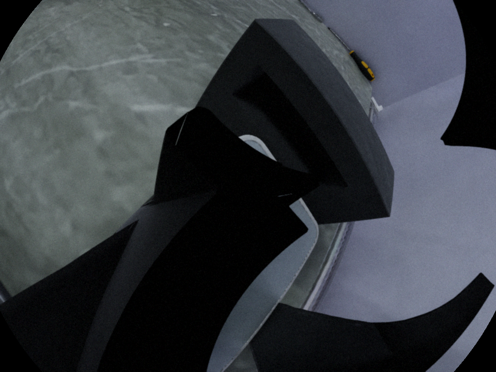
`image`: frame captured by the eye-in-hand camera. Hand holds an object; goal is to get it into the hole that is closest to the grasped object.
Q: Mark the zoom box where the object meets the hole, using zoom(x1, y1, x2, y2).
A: zoom(160, 20, 430, 290)
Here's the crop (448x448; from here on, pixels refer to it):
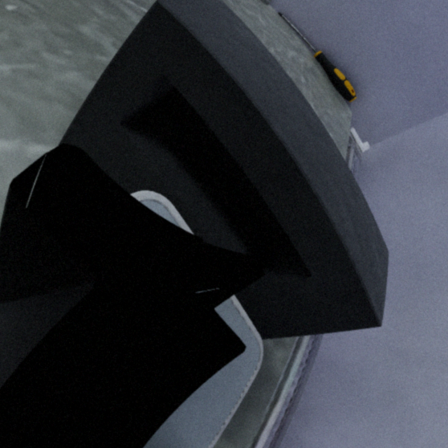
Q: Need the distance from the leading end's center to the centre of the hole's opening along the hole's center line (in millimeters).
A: 15.4
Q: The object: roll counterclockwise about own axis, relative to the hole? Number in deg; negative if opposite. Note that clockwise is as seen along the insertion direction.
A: -10
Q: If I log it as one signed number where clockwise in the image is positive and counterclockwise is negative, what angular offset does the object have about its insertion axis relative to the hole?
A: 10°
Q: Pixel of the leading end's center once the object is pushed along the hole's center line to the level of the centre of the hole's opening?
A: (218, 247)
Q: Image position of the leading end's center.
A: (196, 278)
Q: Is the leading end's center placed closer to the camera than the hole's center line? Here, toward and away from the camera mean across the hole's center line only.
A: No
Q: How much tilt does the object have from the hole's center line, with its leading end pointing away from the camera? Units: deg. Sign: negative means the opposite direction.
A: -7
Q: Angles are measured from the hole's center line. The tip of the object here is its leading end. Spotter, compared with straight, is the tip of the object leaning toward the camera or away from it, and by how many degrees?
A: Toward the camera, 7°
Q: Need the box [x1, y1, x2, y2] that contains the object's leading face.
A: [115, 188, 266, 342]
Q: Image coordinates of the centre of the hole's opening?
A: (216, 194)
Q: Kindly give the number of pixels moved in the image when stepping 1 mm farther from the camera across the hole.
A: 2.6
